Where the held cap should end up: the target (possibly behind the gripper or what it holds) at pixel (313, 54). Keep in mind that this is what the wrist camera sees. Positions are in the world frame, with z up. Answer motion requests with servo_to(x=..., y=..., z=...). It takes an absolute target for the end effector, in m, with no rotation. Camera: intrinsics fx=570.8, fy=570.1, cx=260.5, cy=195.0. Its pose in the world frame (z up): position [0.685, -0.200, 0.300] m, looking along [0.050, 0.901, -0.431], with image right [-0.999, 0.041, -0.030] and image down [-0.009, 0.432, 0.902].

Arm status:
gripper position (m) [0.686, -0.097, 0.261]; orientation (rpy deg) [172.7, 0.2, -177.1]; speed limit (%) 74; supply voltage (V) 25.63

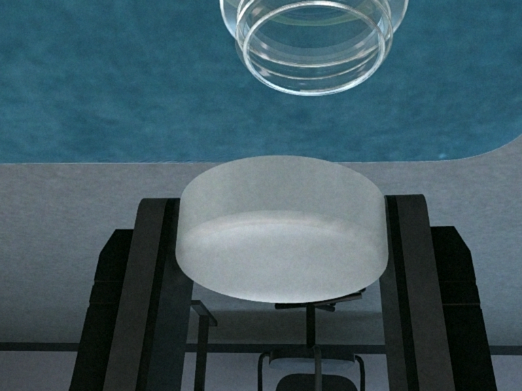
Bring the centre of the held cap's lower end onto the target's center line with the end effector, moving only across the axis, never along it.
servo_to(x=0.680, y=-0.094, z=0.261)

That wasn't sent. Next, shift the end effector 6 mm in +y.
servo_to(x=0.686, y=-0.091, z=0.261)
